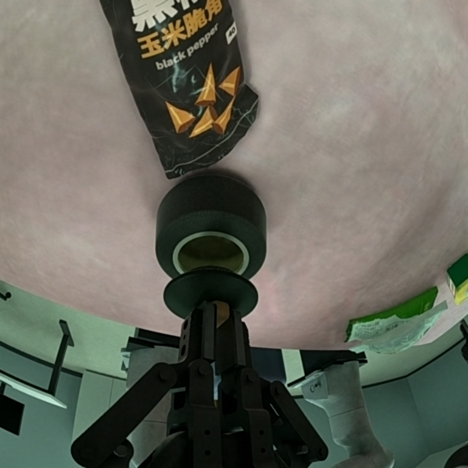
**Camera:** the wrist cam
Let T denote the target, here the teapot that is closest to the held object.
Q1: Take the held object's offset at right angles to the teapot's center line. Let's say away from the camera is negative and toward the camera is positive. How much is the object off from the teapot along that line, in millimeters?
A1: +5.1 mm

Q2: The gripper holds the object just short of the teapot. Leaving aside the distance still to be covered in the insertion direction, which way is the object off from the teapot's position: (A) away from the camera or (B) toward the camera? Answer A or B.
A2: B
